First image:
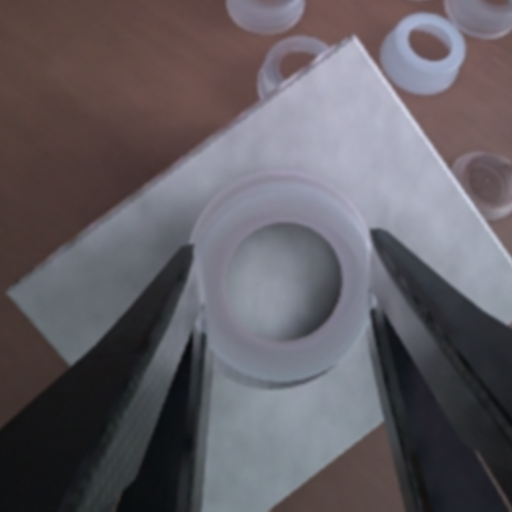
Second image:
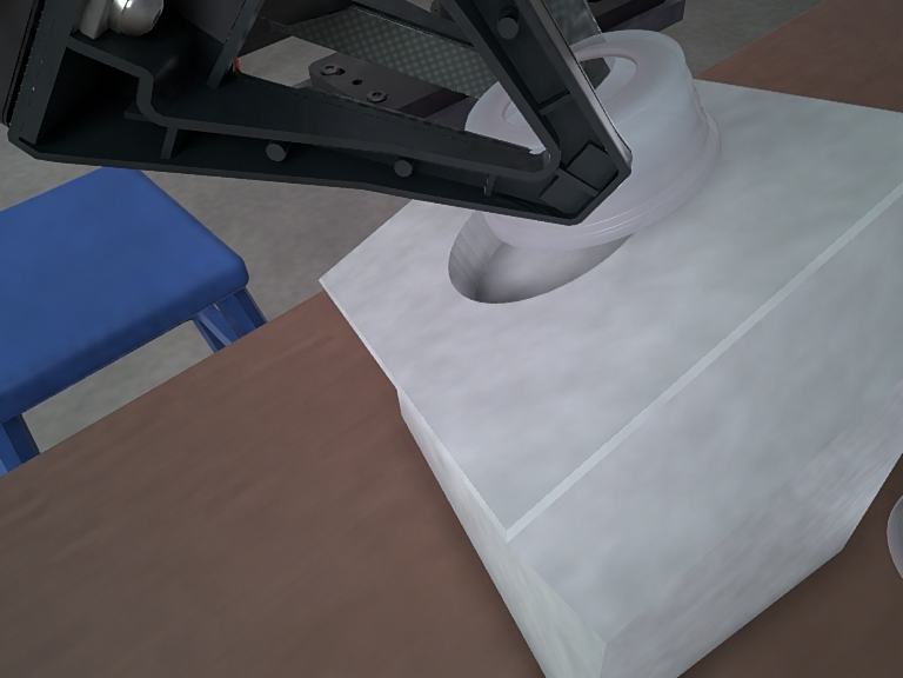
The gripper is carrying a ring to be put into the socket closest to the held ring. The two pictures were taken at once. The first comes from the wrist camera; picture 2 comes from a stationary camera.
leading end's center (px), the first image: (281, 260)
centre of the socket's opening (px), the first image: (276, 301)
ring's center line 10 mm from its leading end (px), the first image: (282, 271)
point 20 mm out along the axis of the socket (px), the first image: (281, 347)
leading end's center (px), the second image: (596, 175)
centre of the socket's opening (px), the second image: (547, 216)
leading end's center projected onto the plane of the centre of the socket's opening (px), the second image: (607, 195)
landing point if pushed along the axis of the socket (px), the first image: (280, 253)
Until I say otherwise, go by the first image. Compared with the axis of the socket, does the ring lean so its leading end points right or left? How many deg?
0°
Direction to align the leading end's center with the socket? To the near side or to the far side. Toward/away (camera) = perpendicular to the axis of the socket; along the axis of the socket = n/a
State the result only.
far side
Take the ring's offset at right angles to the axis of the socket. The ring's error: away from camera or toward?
Toward the camera.
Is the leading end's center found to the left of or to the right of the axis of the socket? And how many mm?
2 mm right
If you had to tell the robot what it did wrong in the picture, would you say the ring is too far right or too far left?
I'd say it's too far right.
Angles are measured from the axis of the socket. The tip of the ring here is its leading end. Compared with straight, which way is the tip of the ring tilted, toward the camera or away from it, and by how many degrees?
Away from the camera, 8°
